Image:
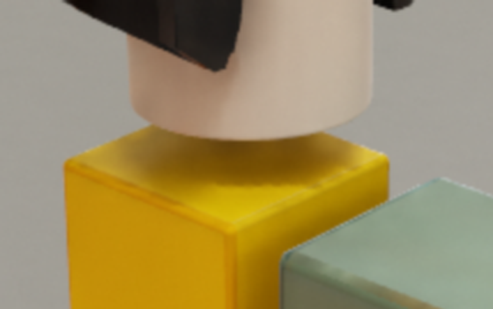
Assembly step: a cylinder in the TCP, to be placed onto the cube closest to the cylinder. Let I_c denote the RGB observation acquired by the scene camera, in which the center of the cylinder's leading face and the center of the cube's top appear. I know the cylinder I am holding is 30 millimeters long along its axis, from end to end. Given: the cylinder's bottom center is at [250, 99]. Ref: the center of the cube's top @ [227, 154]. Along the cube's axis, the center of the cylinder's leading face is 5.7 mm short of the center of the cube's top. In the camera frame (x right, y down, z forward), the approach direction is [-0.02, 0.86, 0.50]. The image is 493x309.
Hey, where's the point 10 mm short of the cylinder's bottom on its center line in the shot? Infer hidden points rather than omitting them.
[249, 17]

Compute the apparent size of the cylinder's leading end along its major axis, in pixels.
241 px

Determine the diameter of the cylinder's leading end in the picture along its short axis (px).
81 px

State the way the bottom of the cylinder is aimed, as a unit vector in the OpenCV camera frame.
[0.00, 0.89, 0.46]

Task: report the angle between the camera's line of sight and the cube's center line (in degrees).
67°

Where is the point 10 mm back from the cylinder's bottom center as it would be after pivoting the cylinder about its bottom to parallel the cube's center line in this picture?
[250, 18]

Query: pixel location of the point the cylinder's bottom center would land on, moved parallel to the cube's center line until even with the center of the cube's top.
[251, 144]

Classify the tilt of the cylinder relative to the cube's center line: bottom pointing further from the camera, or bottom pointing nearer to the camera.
nearer

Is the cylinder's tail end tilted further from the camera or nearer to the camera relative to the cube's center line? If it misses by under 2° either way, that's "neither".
further

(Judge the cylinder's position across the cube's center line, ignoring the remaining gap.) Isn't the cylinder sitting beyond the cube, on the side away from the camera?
Yes

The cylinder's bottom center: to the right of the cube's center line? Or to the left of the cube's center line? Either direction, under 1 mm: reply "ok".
right

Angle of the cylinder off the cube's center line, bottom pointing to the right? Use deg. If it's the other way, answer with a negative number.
1
